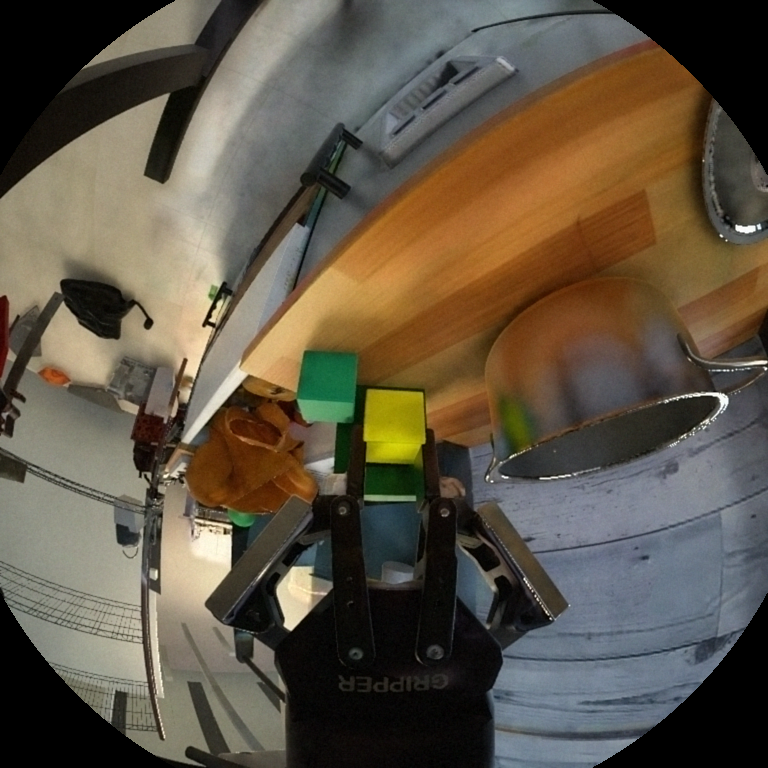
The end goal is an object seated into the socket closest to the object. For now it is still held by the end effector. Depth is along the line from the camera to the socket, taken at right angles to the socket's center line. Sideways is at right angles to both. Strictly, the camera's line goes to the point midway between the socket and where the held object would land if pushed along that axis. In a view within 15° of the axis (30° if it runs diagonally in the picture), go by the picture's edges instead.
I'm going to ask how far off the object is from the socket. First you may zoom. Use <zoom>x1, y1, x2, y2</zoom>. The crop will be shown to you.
<zoom>330, 380, 430, 480</zoom>
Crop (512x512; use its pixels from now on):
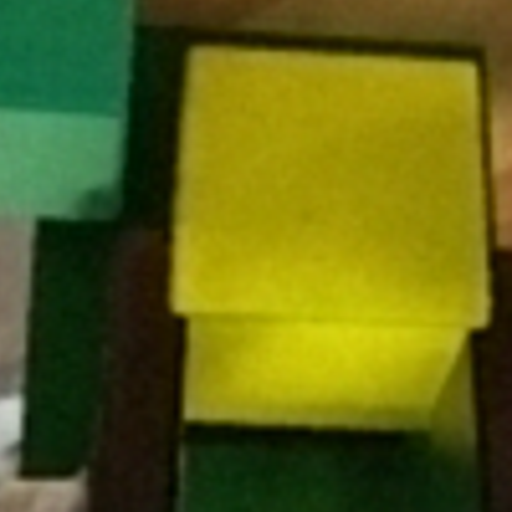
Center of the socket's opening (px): [300, 317]
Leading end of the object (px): [305, 304]
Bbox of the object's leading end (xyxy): [166, 182, 438, 433]
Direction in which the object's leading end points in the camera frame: [-0.07, 0.57, 0.82]
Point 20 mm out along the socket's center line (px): [326, 259]
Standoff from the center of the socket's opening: 6.7 mm
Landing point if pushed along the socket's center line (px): [297, 322]
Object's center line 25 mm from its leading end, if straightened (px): [341, 224]
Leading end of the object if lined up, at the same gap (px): [308, 299]
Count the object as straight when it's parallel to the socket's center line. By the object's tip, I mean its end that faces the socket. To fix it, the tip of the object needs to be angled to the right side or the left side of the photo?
It needs to be angled to the left side.
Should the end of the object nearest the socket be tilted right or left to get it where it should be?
left
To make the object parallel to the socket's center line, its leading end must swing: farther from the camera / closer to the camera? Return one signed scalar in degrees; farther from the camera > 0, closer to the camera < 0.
+4
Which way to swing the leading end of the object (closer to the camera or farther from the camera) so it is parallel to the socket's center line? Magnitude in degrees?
Farther, 4 degrees
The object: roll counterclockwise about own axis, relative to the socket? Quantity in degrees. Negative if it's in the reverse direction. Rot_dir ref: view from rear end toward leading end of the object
-2
